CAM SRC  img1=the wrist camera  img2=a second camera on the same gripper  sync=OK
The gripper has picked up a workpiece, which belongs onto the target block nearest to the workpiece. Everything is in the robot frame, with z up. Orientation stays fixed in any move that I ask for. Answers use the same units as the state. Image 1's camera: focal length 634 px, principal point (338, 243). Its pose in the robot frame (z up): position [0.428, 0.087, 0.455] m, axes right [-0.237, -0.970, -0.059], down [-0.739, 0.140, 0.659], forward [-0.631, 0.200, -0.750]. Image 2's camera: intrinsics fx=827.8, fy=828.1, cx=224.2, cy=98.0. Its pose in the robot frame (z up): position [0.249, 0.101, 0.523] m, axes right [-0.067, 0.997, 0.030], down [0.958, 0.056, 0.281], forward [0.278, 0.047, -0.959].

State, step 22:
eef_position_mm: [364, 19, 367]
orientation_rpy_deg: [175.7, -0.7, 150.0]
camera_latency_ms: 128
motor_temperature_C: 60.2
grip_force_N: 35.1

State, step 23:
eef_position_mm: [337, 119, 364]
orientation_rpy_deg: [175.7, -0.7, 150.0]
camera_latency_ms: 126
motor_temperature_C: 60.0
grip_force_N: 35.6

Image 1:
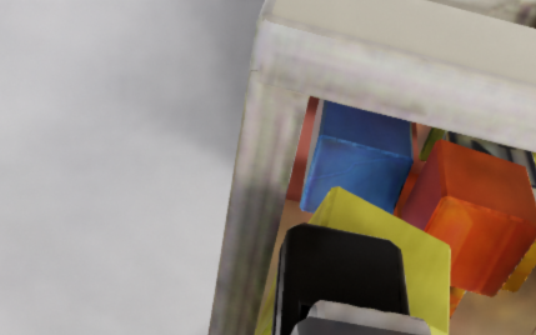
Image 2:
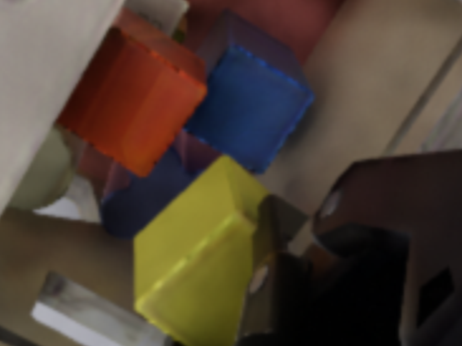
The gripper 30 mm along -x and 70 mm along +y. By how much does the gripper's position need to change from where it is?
[-30, 70, 0]
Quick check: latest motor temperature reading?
60.0 C
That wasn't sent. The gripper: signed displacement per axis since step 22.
[-27, 100, -3]
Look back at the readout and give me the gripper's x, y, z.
[337, 119, 364]
